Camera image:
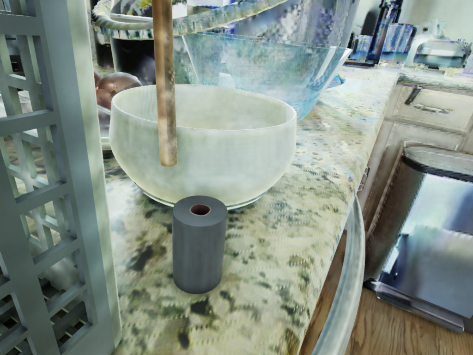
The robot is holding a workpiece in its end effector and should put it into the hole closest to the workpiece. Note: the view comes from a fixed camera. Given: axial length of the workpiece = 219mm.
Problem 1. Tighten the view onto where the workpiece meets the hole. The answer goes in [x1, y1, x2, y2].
[70, 100, 260, 290]
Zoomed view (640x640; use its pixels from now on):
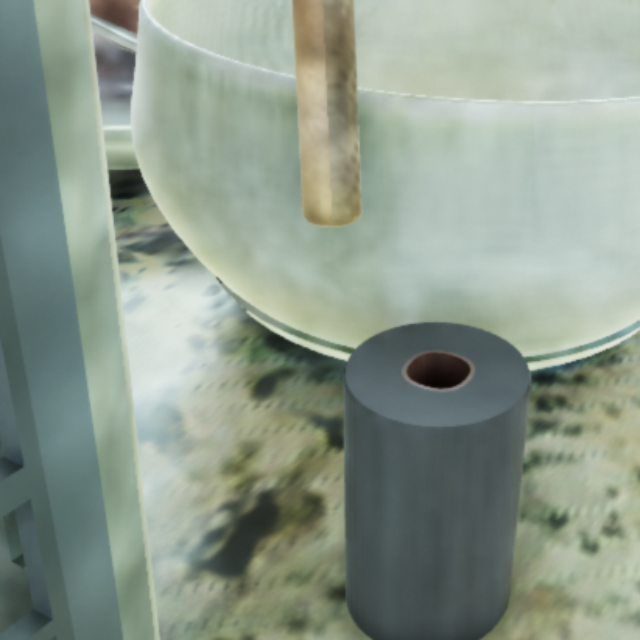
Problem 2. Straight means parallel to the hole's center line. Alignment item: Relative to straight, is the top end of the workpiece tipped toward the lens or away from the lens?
The top end is tipped 13° away from the lens.
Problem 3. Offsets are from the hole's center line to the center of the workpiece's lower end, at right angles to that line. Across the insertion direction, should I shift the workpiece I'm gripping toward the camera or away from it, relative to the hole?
I should shift it away from the camera.
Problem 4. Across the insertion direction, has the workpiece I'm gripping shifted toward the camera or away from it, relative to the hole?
It has shifted toward the camera.
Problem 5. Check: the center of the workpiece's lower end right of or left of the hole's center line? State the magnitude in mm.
11.0 mm left
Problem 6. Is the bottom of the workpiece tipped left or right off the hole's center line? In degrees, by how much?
2 degrees right
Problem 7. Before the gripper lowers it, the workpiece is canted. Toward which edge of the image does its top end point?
Left
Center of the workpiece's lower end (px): (332, 222)
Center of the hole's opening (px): (438, 370)
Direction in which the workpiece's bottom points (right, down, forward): [-0.02, 0.97, 0.25]
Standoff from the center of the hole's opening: 20.7 mm
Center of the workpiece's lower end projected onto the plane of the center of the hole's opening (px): (335, 398)
